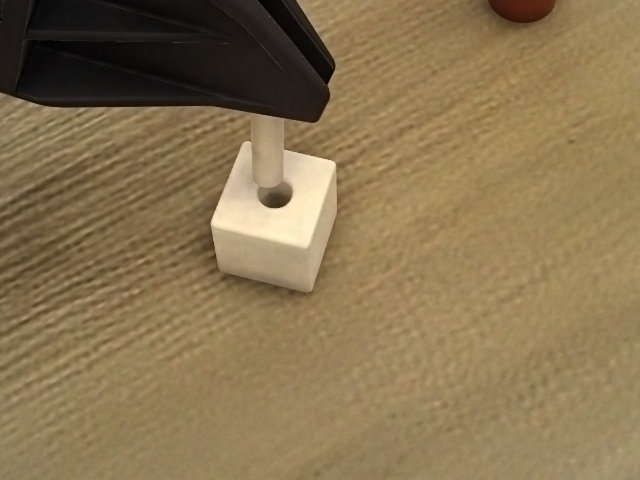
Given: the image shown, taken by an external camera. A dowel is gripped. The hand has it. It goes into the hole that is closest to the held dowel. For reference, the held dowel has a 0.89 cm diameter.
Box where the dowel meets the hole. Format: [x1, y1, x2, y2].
[200, 90, 350, 240]
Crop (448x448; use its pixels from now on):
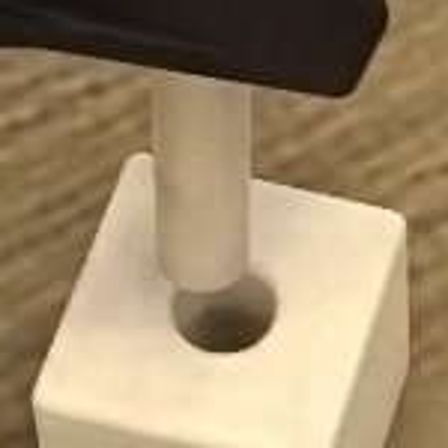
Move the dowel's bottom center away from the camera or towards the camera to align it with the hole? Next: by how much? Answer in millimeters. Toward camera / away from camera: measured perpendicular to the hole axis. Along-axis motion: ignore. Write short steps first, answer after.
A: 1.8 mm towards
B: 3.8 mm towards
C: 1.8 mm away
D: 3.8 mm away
Bottom at [202, 257], hole at [223, 304]
Gap along the axis ≈ 2.6 mm
Pushed straight in, it lands at [204, 272]
Its miss has a component of 34.1 px away from the camera
Scale that way ≈ 8.87 px/mm
Offset = 34.1 / 8.87 = 3.8 mm
=> B
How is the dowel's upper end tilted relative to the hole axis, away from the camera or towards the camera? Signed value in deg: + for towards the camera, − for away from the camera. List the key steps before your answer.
If it were straight, the dowel would be seen about 33° from end-on
It's seen about 38° from end-on
Its upper end leans 38 - 33 = 5° away from the camera, so its bottom points towards the camera
=> -5
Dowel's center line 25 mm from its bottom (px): [200, 85]
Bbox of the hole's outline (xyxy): [170, 259, 277, 350]
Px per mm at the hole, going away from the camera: 8.9
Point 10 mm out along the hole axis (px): [218, 247]
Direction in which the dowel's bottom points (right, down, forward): [-0.03, 0.58, 0.82]
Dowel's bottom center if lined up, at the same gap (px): [222, 289]
